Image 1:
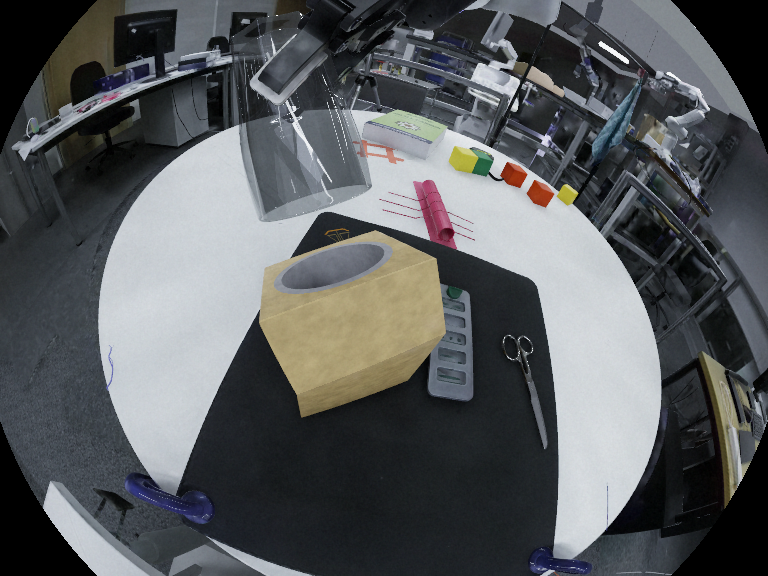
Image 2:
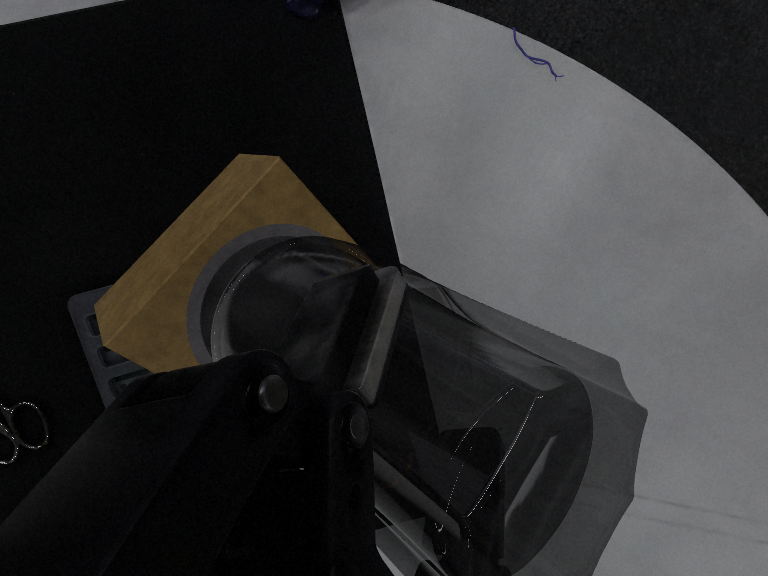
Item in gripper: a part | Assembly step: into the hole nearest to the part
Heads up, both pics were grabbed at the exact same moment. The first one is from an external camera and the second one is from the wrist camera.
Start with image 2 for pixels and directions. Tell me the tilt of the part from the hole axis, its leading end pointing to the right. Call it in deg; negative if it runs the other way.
2
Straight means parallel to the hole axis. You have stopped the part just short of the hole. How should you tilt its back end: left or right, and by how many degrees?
Right, 2°
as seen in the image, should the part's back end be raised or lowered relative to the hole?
it should be lowered.
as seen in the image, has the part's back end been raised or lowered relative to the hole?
it's been raised.
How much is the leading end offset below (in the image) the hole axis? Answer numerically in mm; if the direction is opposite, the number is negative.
-10.2
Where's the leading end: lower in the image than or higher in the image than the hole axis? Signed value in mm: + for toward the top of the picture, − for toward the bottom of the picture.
10.2
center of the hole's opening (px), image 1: (331, 263)
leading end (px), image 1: (314, 200)
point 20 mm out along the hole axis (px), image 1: (324, 238)
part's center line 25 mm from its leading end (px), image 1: (304, 164)
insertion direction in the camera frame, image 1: [0.21, 0.88, 0.43]
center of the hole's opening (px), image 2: (280, 311)
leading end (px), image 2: (308, 328)
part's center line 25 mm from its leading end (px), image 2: (336, 348)
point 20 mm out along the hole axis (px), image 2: (297, 324)
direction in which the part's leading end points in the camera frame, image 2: [-0.56, -0.21, 0.80]
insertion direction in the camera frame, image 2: [-0.59, -0.26, 0.77]
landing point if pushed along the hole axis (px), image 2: (264, 296)
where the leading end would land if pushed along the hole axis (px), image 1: (334, 268)
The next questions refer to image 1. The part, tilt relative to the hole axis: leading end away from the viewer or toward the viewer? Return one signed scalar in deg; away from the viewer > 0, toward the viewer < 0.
4
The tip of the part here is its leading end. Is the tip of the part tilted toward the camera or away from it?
away
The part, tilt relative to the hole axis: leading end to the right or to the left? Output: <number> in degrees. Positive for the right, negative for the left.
0
